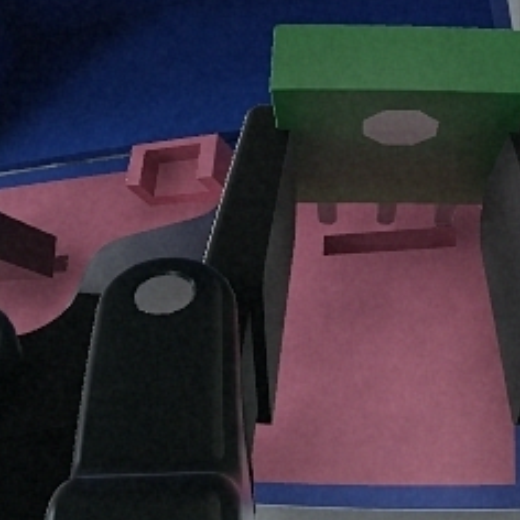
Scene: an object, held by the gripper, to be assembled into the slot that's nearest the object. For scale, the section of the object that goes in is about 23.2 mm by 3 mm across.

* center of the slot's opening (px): (388, 241)
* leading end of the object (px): (384, 222)
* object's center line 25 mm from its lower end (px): (391, 163)
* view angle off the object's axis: 21°
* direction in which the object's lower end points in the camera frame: [-0.07, 0.32, 0.94]
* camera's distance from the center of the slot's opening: 13.8 cm
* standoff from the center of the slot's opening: 0.0035 m
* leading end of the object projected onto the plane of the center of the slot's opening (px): (389, 229)
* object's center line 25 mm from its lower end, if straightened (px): (342, 159)

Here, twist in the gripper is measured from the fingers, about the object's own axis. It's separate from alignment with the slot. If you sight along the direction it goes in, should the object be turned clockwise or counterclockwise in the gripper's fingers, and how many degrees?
Clockwise, 2 degrees

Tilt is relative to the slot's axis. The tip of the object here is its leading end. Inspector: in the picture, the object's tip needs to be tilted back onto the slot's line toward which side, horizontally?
Right

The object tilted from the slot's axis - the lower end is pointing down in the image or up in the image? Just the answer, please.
up

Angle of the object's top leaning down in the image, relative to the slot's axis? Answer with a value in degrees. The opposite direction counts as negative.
2

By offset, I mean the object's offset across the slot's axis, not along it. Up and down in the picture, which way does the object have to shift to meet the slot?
Down
